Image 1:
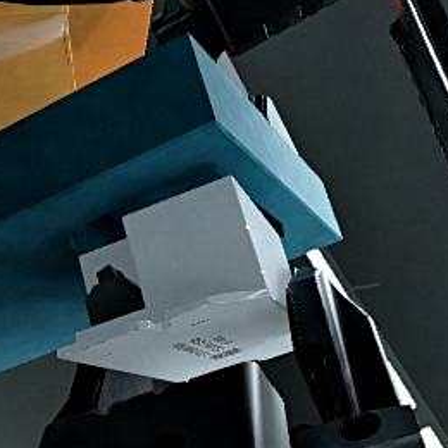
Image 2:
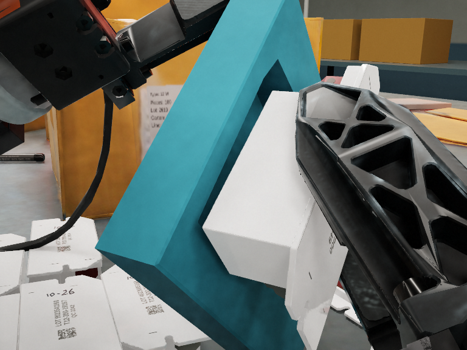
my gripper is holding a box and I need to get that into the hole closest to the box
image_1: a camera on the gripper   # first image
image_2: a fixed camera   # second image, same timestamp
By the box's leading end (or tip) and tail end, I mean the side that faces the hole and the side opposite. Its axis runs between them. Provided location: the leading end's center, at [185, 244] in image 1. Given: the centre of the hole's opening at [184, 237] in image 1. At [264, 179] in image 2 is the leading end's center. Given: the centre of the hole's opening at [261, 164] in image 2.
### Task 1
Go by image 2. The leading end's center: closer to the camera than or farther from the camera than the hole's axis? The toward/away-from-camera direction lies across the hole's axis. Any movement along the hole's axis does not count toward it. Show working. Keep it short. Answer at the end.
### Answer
Image 2: leading end at [264, 179], hole at [261, 164]
Image 1: leading end at [185, 244], hole at [184, 237]
Let g be the gap along the axis, d the offset away from image 2's camera, and s the offset downward in image 2
s ≈ 4.3 mm
In image 2 it looks 1.7 mm out along the axis: 0.91 g + 0.42 d - 0.01 s = 1.7
In image 1 it looks -0.4 mm across the axis (right is positive): -0.66 d - 0.75 s = -0.4
Solving: g = 3.9 mm, d = -4.3 mm
So: Closer
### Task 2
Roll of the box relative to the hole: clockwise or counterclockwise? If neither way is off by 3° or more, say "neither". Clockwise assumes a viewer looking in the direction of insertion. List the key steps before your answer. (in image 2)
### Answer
Across its leading end, its midline runs from [224, 267] to [297, 108]
Matched to the hole, that would run from [228, 272] to [295, 101]
So it's rolled about 6° clockwise
So: Clockwise
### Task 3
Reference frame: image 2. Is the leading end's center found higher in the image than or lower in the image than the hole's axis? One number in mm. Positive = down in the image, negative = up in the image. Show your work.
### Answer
Leading end at [264, 179], hole at [261, 164]
Gap along the axis ≈ 3.8 mm
Pushed straight in, it lands at [253, 177]
Its miss has a component of 13.6 px down in the image
Scale that way ≈ 3.16 px/mm
Offset = 13.6 / 3.16 = 4.3 mm
So: 4.3
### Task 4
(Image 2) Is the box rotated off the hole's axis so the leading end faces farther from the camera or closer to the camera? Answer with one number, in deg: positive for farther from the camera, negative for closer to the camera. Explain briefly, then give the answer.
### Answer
Leading end at [264, 179]
10 mm back along its center line: [295, 183]
If it were straight, that would be at [294, 184]
The difference has a component of 0.1 px farther from the camera
At about 1.2 px/mm, that's 0.1 / 1.2 = 0.1 mm
Its tail end leans asin(0.1 / 10) = 1° that way, so its leading end points closer to the camera
So: -1
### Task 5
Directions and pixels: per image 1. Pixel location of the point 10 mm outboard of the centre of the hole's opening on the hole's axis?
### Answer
[195, 274]
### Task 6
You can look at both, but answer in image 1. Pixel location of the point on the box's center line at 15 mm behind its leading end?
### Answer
[202, 303]
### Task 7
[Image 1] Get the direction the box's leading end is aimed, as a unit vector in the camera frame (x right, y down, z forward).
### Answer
[-0.26, -0.92, 0.30]
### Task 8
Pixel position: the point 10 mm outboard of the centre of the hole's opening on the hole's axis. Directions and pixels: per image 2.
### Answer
[290, 169]
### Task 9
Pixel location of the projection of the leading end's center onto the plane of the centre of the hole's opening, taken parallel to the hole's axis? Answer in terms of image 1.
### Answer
[180, 229]
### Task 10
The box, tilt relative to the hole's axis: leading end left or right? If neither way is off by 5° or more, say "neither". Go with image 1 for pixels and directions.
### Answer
neither
